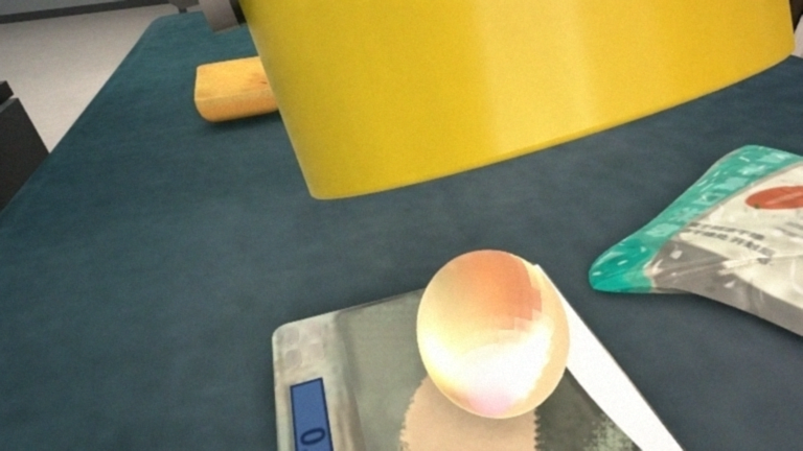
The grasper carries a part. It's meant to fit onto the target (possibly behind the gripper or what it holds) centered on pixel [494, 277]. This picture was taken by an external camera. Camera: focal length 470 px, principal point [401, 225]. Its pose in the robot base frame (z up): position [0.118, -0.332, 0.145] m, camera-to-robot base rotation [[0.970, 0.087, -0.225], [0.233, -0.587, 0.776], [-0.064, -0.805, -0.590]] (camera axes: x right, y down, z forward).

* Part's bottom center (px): [517, 126]
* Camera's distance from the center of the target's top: 14.7 cm
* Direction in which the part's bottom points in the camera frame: [0.31, 0.93, 0.20]
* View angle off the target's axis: 48°
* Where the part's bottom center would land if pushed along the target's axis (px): [503, 282]

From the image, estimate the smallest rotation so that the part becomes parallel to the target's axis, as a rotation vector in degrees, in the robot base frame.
[19, 20, 0]

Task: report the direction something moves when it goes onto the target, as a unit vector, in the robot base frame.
[0.00, 0.00, -1.00]

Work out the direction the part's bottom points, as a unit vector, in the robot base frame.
[0.34, -0.31, -0.89]

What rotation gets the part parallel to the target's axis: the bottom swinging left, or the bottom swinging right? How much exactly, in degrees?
Left, 19°

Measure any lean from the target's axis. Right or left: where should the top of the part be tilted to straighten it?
right

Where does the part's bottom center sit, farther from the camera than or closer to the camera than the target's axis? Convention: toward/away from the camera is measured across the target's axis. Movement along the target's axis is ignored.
Closer

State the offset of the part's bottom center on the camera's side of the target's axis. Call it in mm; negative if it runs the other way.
2.1

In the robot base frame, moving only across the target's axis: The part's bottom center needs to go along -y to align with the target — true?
No

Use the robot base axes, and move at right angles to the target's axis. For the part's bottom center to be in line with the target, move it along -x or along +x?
-x

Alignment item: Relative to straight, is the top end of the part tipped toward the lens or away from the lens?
The top end is tipped 20° away from the lens.

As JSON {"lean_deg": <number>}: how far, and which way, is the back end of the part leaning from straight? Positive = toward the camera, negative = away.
{"lean_deg": -20}
